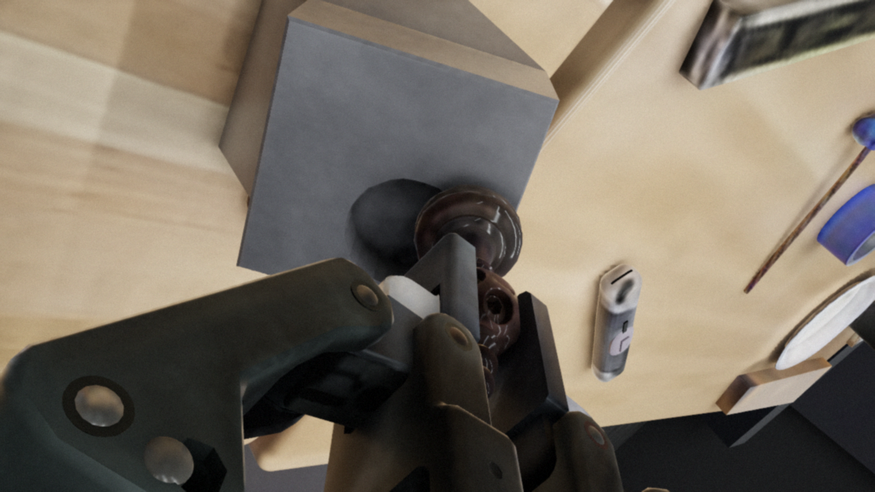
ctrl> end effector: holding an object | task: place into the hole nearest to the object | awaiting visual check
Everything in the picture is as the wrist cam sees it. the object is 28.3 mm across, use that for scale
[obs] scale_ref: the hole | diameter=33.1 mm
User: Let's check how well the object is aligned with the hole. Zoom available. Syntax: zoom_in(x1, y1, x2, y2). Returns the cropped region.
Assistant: zoom_in(230, 30, 590, 390)
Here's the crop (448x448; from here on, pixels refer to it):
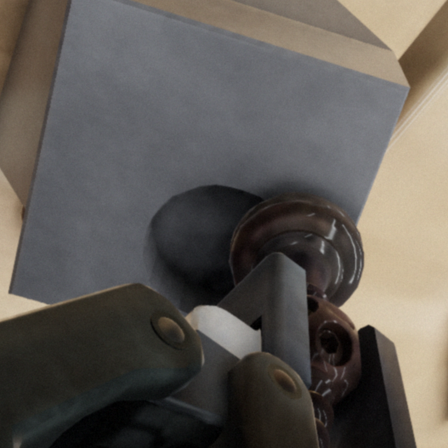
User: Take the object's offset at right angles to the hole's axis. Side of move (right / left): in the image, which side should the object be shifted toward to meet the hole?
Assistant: Left
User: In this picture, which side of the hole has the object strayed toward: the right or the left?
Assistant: It has strayed toward the right.
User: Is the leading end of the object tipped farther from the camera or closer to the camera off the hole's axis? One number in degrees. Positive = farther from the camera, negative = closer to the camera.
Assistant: -1
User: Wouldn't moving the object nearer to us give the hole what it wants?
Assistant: No
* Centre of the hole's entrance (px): [217, 255]
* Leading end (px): [296, 250]
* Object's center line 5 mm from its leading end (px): [296, 260]
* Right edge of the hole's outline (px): [293, 260]
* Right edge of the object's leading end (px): [361, 254]
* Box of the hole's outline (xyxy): [142, 185, 292, 319]
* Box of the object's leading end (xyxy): [231, 189, 362, 306]
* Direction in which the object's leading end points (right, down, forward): [0.03, -0.46, 0.89]
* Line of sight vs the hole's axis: 26°
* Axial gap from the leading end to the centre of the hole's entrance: 3.0 mm
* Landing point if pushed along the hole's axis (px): [296, 244]
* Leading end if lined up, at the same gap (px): [216, 261]
